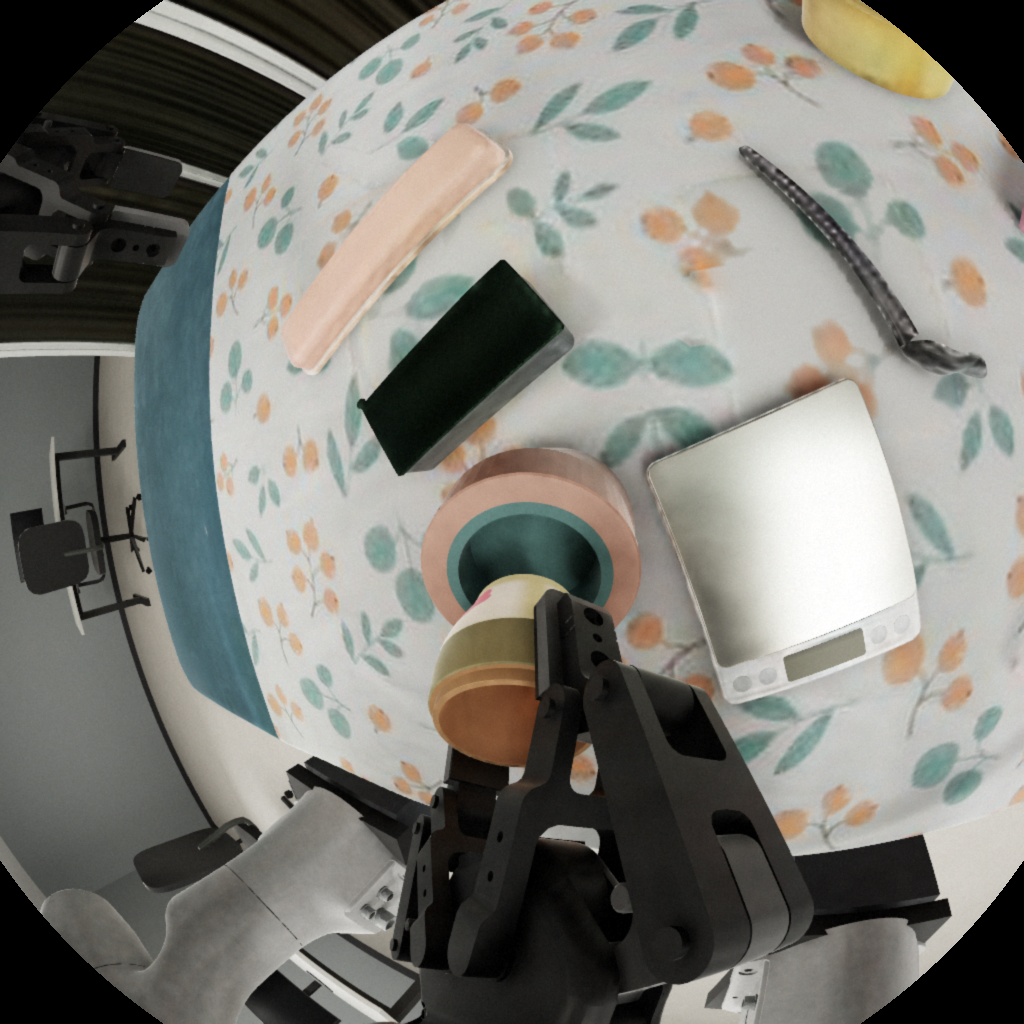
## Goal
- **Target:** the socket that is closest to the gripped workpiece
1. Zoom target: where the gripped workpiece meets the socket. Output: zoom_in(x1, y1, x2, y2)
zoom_in(320, 440, 660, 780)
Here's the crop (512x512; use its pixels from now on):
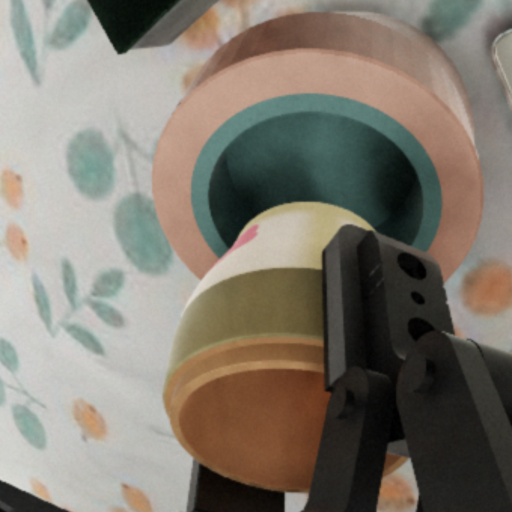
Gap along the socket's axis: 8.9 mm
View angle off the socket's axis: 35.4°
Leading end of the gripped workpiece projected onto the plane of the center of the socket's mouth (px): [313, 239]
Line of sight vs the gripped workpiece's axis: 42.1°
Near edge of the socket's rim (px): [328, 112]
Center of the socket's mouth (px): [314, 208]
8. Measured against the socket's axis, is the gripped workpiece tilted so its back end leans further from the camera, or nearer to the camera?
Further
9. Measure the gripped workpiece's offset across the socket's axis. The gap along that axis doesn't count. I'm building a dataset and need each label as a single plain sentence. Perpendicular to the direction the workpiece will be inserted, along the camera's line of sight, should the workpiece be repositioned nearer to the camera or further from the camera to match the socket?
It should be repositioned nearer to the camera.
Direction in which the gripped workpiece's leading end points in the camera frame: [0.09, -0.48, 0.88]
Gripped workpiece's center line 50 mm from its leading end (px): [295, 415]
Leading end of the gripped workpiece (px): [310, 260]
